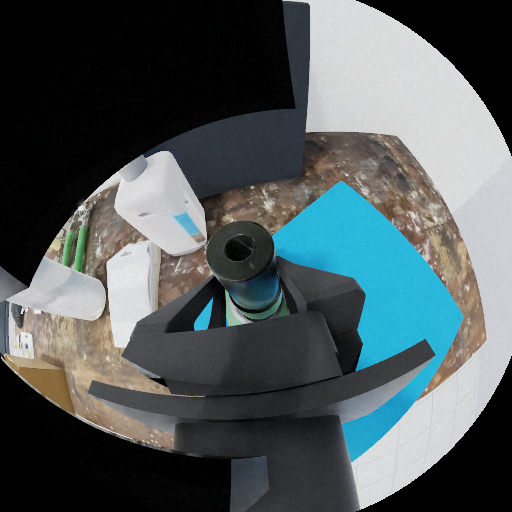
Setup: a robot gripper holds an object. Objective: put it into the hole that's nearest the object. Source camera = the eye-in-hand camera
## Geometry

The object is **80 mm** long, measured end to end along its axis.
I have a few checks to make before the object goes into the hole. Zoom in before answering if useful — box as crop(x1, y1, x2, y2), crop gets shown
crop(200, 230, 320, 350)
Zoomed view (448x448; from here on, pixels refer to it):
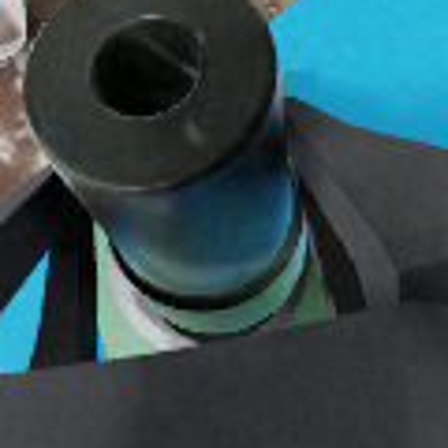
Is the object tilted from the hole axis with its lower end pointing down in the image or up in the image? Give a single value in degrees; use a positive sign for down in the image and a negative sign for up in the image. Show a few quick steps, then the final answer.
Lower end at (216, 245)
50 mm back along its center line: (181, 156)
If it were straight, that would be at (192, 203)
The difference has a component of 48.5 px up in the image
At about 5.49 px/mm, that's 48.5 / 5.49 = 8.8 mm
Its top leans asin(8.8 / 50) = 10° that way, so its lower end points down in the image
Final answer: +10
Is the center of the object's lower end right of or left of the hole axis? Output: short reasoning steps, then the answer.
Lower end at (216, 245), hole at (207, 255)
Gap along the axis ≈ 14.7 mm
Pushed straight in, it lands at (220, 253)
Its miss has a component of 13.5 px right
Scale that way ≈ 3.79 px/mm
Offset = 13.5 / 3.79 = 3.6 mm
Final answer: right
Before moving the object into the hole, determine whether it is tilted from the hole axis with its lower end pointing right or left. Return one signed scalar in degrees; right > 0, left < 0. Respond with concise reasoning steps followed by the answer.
Lower end at (216, 245)
50 mm back along its center line: (181, 156)
If it were straight, that would be at (192, 203)
The difference has a component of 11.7 px left
At about 5.62 px/mm, that's 11.7 / 5.62 = 2.1 mm
Its top leans asin(2.1 / 50) = 2° that way, so its lower end points right
Final answer: +2
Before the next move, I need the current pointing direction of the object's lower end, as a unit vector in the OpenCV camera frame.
[0.13, 0.51, 0.85]
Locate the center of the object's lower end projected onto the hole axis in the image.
(201, 248)
